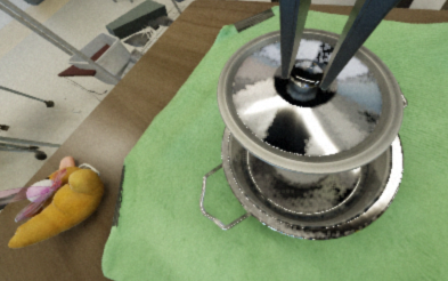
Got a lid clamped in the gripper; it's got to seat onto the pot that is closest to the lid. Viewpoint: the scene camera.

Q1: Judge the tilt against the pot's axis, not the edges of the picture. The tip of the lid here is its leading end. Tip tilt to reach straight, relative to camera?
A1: 2° away from the camera.
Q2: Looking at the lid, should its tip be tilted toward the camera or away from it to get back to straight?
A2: away
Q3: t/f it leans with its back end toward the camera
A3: false
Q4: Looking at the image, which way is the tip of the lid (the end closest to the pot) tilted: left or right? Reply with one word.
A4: left
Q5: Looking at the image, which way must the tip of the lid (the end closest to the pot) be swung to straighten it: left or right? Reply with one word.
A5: right
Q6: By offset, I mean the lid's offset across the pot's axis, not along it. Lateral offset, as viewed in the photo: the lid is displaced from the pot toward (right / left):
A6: Right
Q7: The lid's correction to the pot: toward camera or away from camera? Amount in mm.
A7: Toward camera, 25.2 mm.
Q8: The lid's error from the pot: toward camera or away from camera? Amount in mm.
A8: Away from camera, 25.2 mm.
